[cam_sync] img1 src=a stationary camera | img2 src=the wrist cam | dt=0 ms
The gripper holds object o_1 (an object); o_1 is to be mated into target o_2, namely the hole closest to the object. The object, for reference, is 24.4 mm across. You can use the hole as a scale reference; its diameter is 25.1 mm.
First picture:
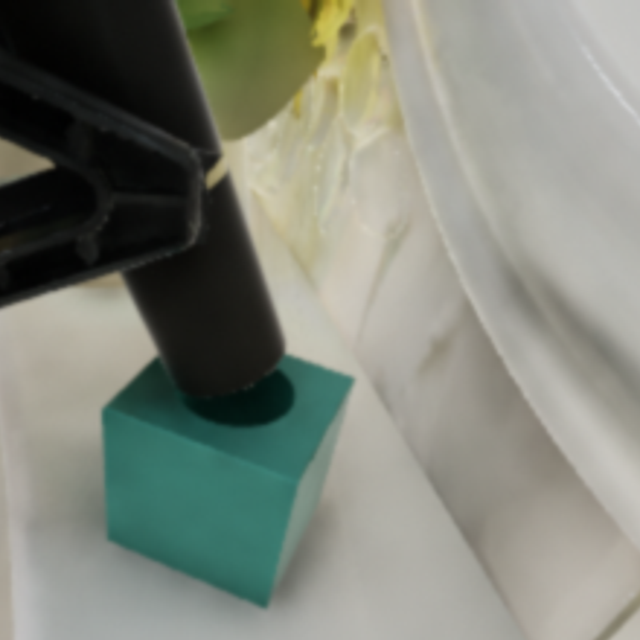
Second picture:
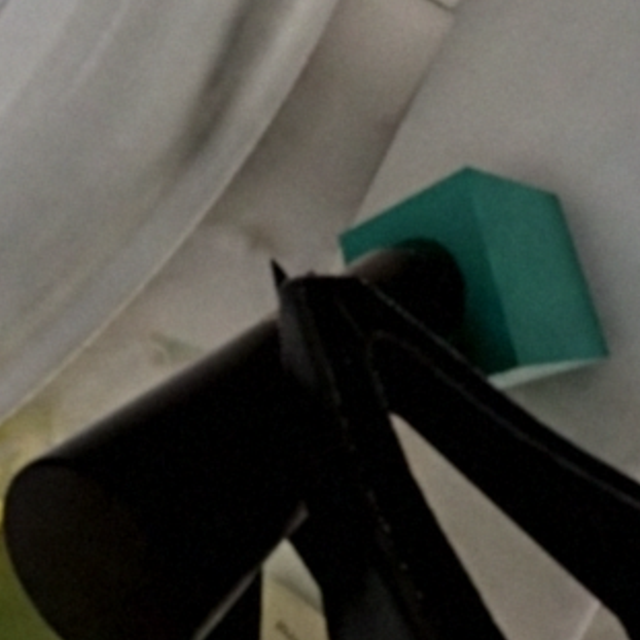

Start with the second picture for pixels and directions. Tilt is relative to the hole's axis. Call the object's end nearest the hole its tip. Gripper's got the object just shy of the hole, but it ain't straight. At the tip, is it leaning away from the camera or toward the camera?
Away
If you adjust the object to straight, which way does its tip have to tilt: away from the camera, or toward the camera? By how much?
Toward the camera, 15.6 degrees
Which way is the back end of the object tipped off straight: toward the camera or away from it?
The back end is tipped toward the camera.
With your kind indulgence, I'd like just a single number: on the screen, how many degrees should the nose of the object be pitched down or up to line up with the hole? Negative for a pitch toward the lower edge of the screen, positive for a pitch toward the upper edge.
-20.5°
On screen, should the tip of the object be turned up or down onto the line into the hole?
down
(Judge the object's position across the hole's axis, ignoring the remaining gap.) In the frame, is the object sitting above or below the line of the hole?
Below
